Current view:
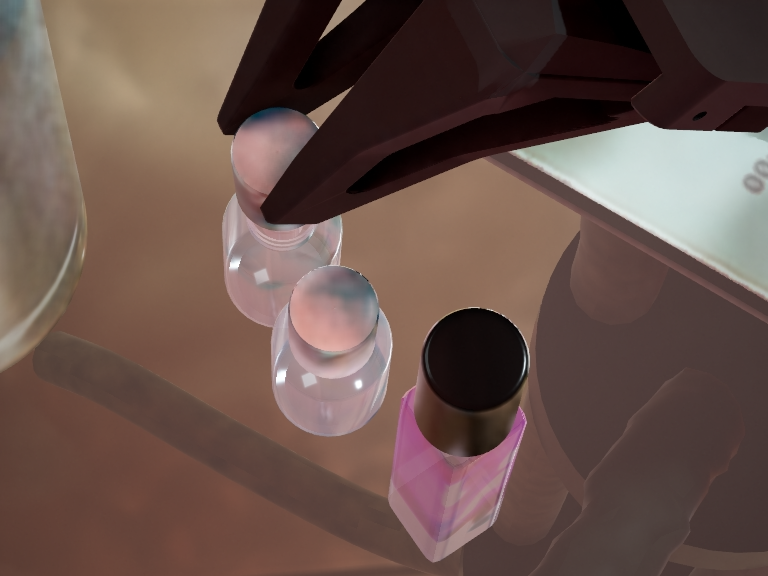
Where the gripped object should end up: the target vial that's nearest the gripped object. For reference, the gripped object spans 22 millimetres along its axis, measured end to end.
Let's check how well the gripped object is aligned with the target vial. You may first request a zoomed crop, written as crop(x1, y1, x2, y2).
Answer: crop(180, 130, 360, 310)
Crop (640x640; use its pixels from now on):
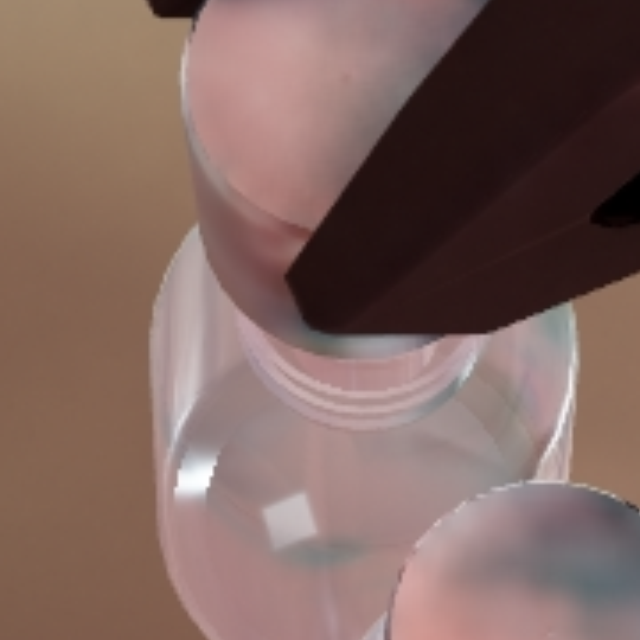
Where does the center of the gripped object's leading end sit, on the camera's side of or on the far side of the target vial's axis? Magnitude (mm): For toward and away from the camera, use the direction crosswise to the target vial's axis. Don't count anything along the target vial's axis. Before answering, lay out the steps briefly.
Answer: Bottom at [359, 204], target vial at [365, 255]
Gap along the axis ≈ 19.4 mm
Pushed straight on, it lands at [357, 313]
Its miss has a component of 58.1 px towards the camera
Scale that way ≈ 18.12 px/mm
Offset = 58.1 / 18.12 = 3.2 mm
Final answer: camera's side, 3.2 mm
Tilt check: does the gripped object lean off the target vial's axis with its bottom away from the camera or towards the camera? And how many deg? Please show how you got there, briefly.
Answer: If it were straight, the gripped object would be seen about 17° from end-on
It's seen about 17° from end-on
Its upper end leans 17 - 17 = 0°
Final answer: 0°
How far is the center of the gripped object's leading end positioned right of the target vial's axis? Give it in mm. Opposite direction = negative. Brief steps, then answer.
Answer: Bottom at [359, 204], target vial at [365, 255]
Gap along the axis ≈ 19.4 mm
Pushed straight on, it lands at [357, 313]
Its miss has a component of 6.5 px left
Scale that way ≈ 18.93 px/mm
Offset = 6.5 / 18.93 = 0.3 mm
Final answer: -0.3
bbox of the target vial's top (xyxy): [248, 144, 481, 367]
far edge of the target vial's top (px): [367, 143]
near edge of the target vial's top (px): [363, 367]
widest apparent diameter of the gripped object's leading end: 325 px
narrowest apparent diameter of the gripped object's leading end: 308 px
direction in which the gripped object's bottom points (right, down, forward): [-0.01, 0.26, 0.97]
